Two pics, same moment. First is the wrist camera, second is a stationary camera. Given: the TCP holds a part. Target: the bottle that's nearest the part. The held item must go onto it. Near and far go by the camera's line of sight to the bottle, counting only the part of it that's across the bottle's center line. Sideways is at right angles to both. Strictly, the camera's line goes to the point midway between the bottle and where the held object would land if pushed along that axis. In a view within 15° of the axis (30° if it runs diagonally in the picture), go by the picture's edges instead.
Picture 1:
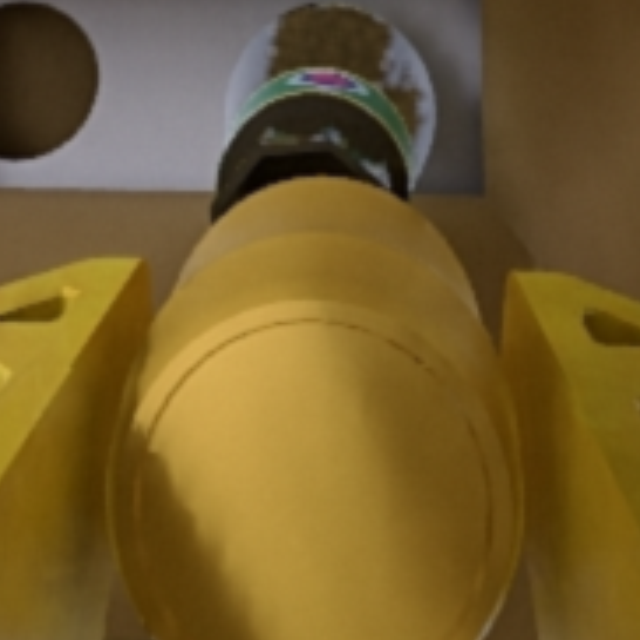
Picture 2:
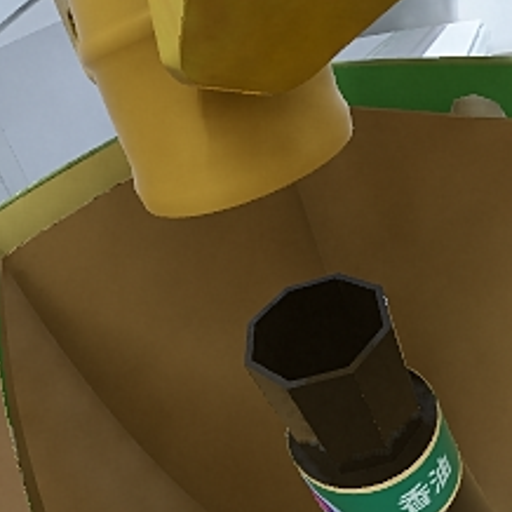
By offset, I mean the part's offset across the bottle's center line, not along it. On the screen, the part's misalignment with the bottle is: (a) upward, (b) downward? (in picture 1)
(b) downward
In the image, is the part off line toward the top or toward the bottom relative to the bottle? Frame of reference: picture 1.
Toward the bottom
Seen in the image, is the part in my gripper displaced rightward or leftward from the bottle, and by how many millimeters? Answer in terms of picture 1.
Rightward, 4.0 mm
